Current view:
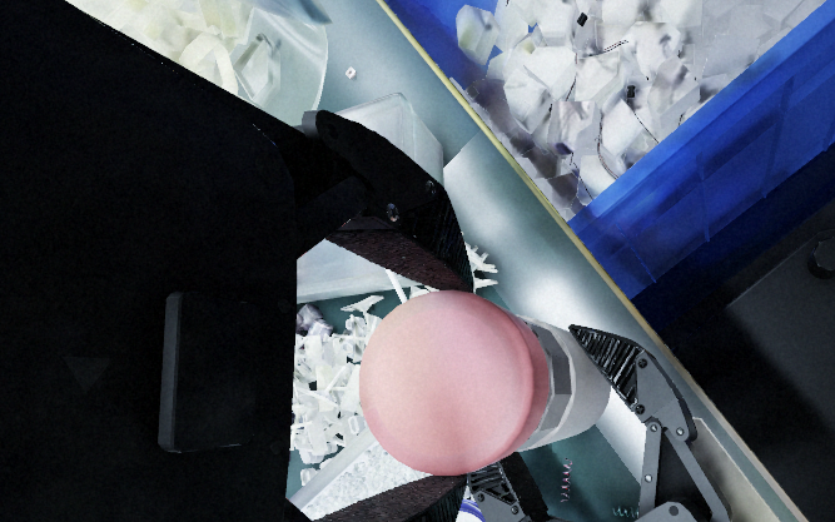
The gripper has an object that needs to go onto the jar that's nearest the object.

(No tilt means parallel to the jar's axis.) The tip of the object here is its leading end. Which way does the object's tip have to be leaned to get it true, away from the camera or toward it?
Toward

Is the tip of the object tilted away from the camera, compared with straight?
Yes

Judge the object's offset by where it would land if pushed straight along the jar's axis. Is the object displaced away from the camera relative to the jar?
Yes

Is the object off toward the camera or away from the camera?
away from the camera
